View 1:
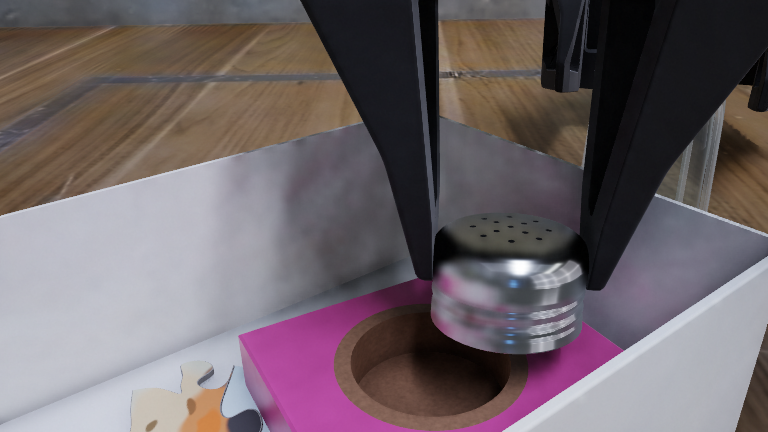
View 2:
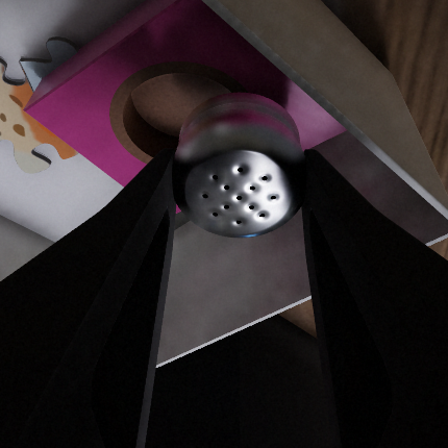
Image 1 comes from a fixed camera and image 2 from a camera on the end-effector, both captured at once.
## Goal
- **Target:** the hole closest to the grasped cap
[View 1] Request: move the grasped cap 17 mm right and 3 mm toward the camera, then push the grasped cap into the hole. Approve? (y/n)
No. That move goes the wrong way. Swing the grasped cap's tail end 9° toward the camera, pivoting on its leading end. Move the grasped cap 17 mm left and 3 mm toward the camera. Then guide it straight in.
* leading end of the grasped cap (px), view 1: [504, 316]
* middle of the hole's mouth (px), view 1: [430, 358]
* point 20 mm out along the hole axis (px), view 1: [430, 286]
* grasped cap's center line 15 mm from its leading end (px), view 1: [509, 254]
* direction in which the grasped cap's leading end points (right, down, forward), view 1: [0.00, 0.95, 0.31]
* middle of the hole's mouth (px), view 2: [184, 123]
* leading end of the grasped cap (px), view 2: [239, 144]
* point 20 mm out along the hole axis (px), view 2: [176, 173]
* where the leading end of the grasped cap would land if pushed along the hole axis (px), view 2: [239, 117]
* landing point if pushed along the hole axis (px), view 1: [501, 357]
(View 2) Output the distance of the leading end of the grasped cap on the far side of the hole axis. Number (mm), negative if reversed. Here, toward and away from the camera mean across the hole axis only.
-4
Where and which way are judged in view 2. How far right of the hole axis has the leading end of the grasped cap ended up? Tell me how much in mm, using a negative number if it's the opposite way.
16
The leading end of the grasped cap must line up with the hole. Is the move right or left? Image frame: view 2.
left
